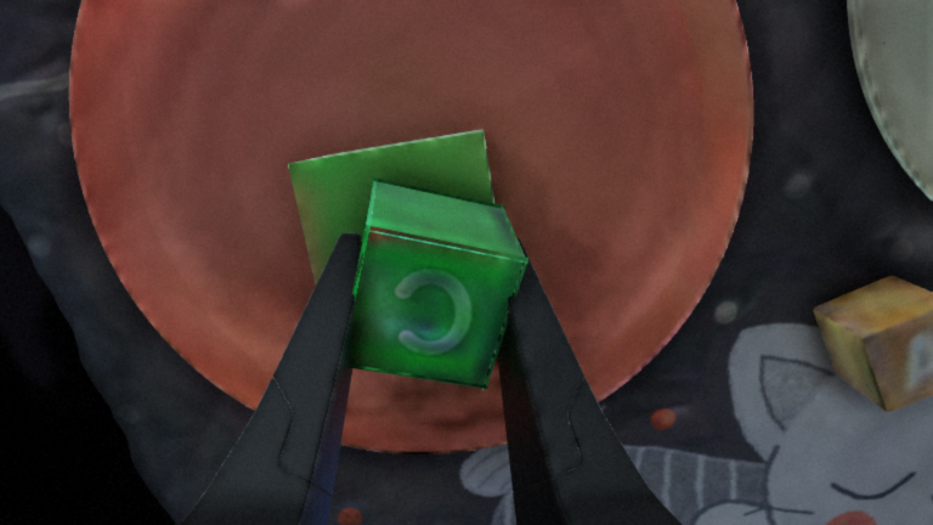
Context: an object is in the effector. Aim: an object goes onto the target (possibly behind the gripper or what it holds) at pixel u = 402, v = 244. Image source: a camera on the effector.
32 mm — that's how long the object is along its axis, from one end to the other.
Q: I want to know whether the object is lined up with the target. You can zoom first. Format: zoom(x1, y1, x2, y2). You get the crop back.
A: zoom(230, 20, 690, 480)
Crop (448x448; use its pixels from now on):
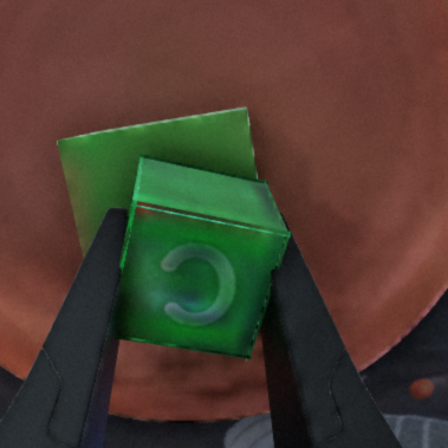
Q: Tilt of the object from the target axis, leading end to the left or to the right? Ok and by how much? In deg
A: 6° left
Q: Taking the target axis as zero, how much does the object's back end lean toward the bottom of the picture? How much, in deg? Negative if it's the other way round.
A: +10
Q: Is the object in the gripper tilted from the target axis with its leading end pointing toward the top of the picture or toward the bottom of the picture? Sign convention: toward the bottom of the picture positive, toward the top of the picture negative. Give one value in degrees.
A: -10
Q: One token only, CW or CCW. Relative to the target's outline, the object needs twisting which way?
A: CCW
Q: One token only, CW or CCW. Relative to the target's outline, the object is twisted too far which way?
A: CW
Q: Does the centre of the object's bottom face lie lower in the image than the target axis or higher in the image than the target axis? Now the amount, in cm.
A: 0.02 cm lower
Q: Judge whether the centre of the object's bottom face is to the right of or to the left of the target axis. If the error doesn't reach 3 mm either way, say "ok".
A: Right
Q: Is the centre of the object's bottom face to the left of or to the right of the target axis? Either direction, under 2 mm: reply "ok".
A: Right
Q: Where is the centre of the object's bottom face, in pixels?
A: [191, 224]
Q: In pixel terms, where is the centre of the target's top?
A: [168, 218]
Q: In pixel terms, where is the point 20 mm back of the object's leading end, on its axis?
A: [193, 260]
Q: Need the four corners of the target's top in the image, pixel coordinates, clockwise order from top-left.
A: [54, 139], [247, 108], [274, 292], [96, 318]
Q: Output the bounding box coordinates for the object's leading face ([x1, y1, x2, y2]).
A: [117, 152, 268, 288]
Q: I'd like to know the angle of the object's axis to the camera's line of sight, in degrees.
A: 24
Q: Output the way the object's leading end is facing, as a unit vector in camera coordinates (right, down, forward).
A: [-0.09, -0.42, 0.90]
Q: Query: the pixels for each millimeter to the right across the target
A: 3.8
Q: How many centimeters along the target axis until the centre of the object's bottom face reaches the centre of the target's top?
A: 0.56 cm
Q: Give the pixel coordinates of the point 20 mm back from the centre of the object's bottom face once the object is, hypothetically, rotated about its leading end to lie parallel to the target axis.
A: [183, 246]
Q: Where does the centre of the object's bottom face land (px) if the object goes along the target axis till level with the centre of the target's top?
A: [193, 219]
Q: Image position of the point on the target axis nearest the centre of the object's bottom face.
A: [165, 224]
